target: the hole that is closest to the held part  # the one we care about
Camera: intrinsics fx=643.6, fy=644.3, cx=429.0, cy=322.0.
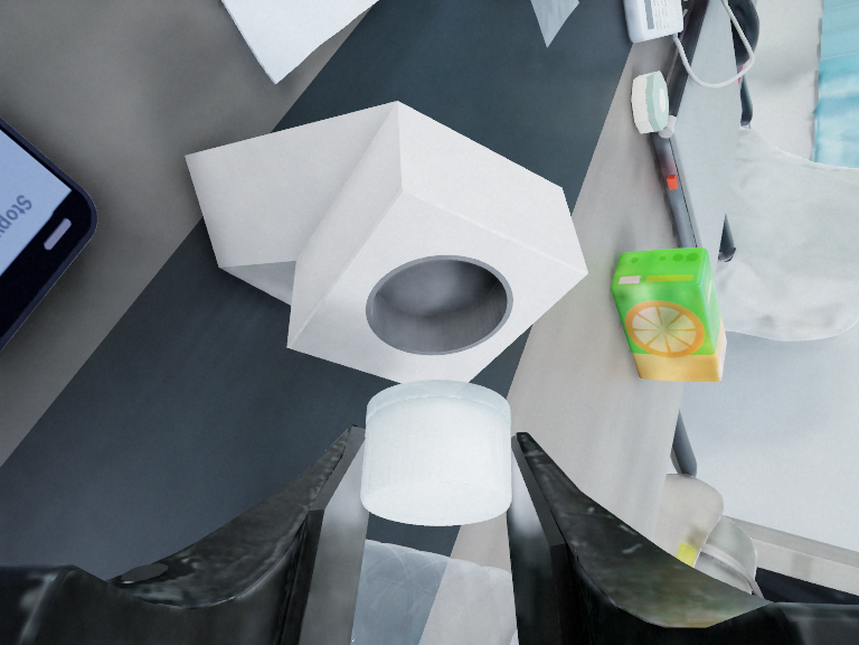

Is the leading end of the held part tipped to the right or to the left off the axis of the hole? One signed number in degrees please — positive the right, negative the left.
5

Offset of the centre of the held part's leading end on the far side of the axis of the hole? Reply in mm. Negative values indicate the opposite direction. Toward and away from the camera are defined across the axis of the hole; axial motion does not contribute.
6.5

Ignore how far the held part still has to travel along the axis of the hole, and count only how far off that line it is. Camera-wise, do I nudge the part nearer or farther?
nearer

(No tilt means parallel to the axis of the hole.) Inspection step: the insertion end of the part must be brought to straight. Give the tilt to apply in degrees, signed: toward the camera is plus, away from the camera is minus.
-8°

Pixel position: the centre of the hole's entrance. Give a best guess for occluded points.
(439, 309)

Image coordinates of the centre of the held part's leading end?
(438, 412)

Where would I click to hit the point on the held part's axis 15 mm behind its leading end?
(436, 478)

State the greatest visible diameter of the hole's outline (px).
136

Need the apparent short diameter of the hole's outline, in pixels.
91

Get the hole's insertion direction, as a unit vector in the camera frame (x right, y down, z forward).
[-0.06, -0.76, 0.65]

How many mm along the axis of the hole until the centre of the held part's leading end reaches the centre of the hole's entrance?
24.7 mm

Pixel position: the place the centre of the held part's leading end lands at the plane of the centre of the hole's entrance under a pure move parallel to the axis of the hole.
(431, 327)

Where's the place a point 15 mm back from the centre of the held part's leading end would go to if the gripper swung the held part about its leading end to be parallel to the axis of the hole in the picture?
(443, 474)
